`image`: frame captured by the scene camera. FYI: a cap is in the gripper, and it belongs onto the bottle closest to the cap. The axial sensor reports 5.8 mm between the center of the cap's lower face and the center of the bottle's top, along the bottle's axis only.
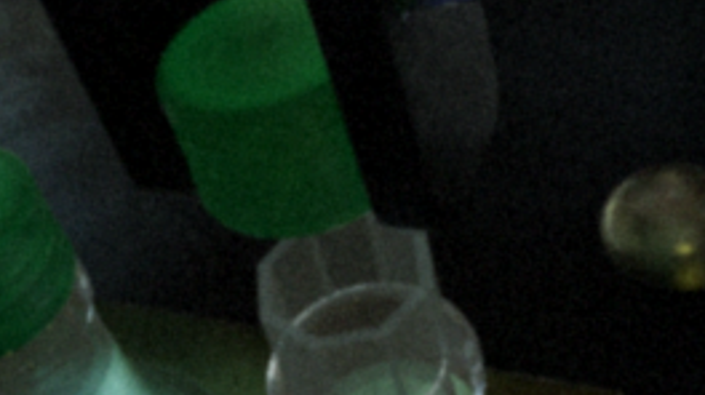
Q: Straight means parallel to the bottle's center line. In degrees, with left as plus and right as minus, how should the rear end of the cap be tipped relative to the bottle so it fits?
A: -2°

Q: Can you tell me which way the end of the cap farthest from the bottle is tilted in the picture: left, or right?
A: Left

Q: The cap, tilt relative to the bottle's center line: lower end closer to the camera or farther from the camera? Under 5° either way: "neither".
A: neither

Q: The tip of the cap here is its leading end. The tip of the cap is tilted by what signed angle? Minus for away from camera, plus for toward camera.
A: +3°

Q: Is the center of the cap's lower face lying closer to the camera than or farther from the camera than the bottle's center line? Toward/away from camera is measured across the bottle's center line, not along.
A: farther
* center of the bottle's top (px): [342, 273]
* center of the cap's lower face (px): [312, 166]
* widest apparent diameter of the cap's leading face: 225 px
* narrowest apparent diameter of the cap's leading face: 141 px
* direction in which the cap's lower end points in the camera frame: [0.31, 0.73, 0.61]
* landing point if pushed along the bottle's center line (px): [323, 202]
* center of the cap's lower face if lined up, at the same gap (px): [330, 238]
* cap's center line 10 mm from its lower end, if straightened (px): [291, 100]
